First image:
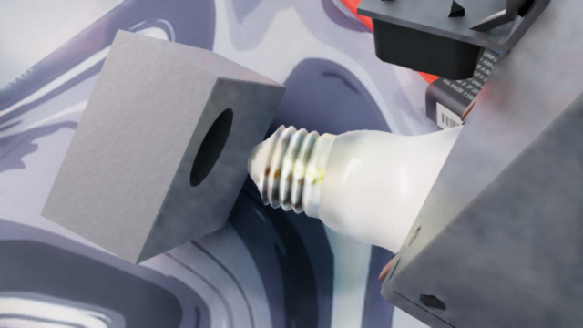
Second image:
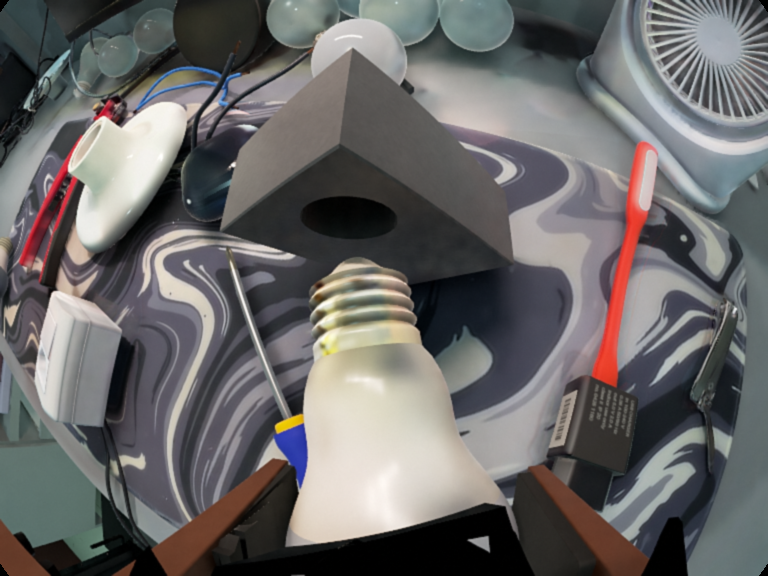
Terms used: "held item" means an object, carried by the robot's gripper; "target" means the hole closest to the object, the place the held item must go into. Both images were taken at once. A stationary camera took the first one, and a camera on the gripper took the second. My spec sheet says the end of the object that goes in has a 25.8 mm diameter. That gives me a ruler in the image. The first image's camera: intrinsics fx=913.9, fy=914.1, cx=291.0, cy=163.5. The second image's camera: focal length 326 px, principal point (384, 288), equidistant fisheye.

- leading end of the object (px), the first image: (250, 160)
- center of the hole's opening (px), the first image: (212, 147)
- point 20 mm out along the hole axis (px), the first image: (269, 175)
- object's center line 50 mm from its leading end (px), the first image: (410, 195)
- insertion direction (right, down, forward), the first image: [-0.89, -0.43, 0.16]
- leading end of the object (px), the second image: (354, 263)
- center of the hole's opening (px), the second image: (348, 220)
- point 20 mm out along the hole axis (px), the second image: (344, 291)
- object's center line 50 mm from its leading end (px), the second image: (386, 462)
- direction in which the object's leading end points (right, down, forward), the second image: [-0.16, -0.91, 0.37]
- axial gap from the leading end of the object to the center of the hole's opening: 12.4 mm
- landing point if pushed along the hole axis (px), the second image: (357, 220)
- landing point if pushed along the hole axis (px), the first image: (215, 142)

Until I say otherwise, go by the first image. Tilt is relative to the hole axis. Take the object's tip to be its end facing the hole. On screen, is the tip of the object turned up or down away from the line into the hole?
down

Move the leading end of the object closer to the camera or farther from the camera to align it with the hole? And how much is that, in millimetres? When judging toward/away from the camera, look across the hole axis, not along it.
closer, 1.4 mm

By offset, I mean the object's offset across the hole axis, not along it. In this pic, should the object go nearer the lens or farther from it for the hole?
Nearer
